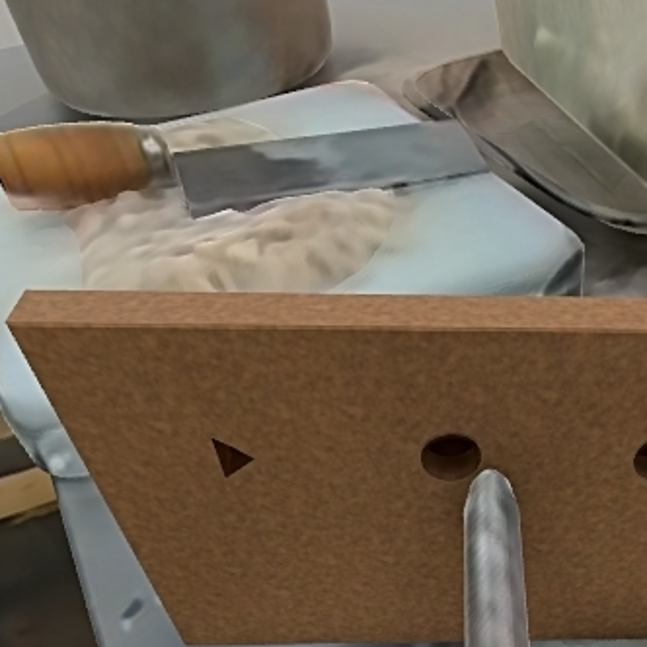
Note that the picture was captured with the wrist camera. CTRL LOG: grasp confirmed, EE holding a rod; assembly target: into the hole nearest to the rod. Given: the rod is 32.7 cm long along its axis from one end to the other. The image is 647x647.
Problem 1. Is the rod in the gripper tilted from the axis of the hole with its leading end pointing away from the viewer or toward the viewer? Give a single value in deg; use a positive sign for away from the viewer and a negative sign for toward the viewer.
-4
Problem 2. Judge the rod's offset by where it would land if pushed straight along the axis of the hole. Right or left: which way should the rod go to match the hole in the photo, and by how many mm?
Left, 10.6 mm
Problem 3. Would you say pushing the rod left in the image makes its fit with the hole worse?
No
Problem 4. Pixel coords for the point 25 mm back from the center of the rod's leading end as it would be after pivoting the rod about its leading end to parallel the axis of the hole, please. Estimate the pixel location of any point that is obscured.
[495, 537]
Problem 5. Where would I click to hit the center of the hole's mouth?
[450, 458]
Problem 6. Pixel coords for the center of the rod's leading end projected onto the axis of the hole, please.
[452, 495]
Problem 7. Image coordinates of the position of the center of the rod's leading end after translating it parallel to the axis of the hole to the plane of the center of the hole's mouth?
[486, 438]
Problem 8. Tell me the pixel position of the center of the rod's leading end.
[489, 476]
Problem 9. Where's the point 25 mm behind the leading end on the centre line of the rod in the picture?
[493, 543]
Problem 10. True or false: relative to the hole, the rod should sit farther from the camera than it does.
True
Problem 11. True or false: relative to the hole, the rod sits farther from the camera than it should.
False
